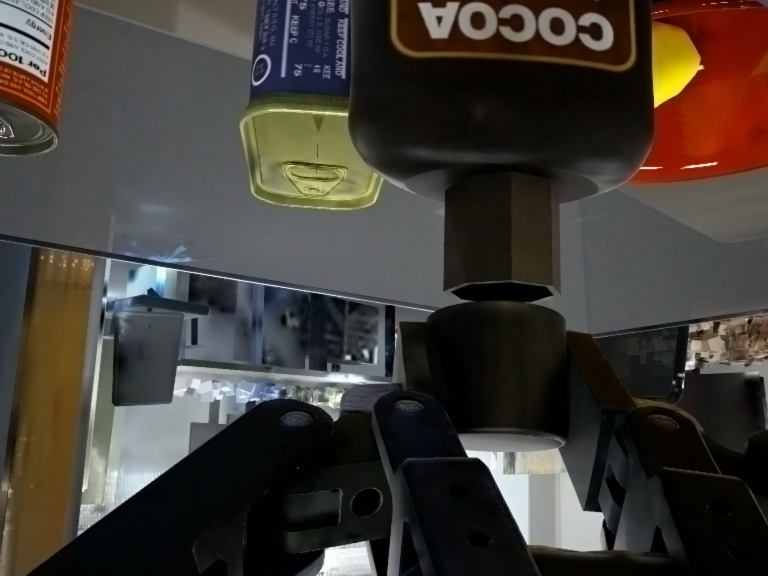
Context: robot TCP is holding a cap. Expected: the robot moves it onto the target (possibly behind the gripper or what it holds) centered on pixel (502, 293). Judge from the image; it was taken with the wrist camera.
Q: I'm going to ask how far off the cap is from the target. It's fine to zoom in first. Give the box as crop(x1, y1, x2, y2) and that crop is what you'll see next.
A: crop(350, 220, 630, 500)
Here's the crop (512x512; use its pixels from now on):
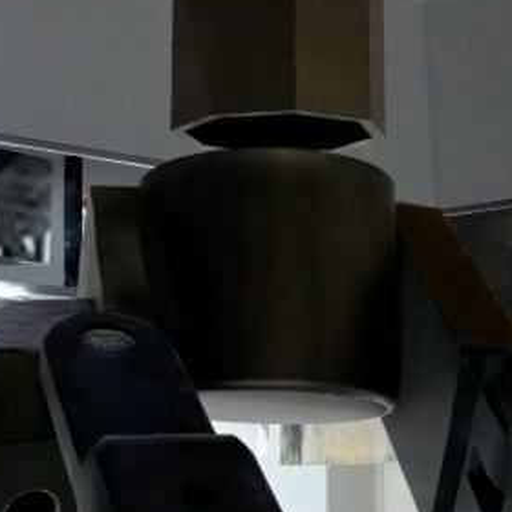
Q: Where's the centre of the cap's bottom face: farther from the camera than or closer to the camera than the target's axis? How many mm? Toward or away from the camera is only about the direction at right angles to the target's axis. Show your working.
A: Leading end at (265, 185), target at (278, 135)
Gap along the axis ≈ 5.6 mm
Pushed straight on, it lands at (265, 139)
Its miss has a component of 4.6 px farther from the camera
Scale that way ≈ 1.7 px/mm
Offset = 4.6 / 1.7 = 2.7 mm
Final answer: Farther, 2.7 mm
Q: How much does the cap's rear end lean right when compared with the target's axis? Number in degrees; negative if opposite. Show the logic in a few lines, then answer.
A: Leading end at (265, 185)
20 mm back along its center line: (263, 352)
If it were straight, that would be at (264, 354)
The difference has a component of 0.9 px left
At about 8.73 px/mm, that's 0.9 / 8.73 = 0.1 mm
Its rear end leans asin(0.1 / 20) = 0° that way
Final answer: 0
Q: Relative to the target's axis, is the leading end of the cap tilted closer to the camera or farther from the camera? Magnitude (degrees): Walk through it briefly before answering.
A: If it were straight, the cap would be seen about 80° from end-on
It's seen about 73° from end-on
Its rear end leans 80 - 73 = 7° closer to the camera, so its leading end points farther from the camera
Final answer: Farther, 7°
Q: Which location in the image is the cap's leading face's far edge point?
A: (265, 218)
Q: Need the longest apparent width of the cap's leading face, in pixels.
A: 255 px
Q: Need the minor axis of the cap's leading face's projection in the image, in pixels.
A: 73 px
